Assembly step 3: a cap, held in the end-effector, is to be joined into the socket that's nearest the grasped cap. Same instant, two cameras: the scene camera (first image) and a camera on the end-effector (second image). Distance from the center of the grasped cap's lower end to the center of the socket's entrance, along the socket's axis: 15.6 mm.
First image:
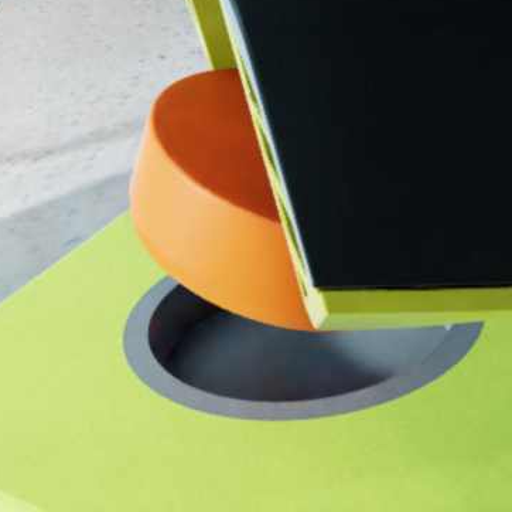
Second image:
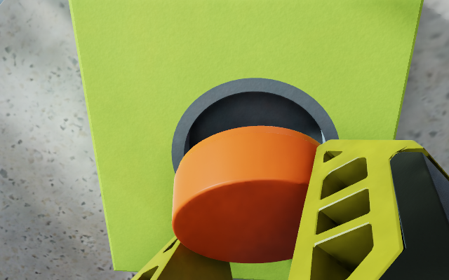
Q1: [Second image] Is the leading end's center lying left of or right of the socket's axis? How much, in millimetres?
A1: 0 mm
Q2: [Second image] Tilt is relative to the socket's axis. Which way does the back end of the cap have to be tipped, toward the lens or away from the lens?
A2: Toward the lens
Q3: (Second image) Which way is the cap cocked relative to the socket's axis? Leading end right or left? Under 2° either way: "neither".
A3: left
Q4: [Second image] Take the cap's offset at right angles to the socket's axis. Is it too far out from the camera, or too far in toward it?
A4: Too far in toward the camera, 1 mm.
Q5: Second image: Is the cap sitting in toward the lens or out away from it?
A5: in
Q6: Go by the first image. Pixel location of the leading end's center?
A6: (274, 231)
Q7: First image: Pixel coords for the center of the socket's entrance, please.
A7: (293, 311)
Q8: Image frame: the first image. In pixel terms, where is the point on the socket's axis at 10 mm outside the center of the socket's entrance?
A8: (285, 262)
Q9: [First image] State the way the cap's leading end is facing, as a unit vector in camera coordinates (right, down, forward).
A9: [-0.12, 0.81, 0.58]
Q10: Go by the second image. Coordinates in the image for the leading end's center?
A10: (254, 178)
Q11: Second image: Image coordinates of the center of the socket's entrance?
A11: (254, 160)
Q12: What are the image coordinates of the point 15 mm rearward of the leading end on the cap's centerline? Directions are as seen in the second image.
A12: (257, 219)
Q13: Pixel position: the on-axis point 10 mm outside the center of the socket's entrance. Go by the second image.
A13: (253, 173)
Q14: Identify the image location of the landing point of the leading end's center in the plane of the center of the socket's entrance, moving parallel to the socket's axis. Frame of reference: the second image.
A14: (255, 156)
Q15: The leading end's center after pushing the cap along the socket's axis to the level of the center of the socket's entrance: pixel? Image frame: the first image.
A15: (287, 309)
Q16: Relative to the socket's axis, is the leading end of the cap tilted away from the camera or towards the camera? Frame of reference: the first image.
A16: away
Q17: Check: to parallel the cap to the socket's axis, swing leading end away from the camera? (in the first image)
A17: no
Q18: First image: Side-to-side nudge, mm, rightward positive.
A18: 1 mm
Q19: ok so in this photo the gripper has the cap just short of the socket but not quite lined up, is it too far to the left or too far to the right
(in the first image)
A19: too far to the left
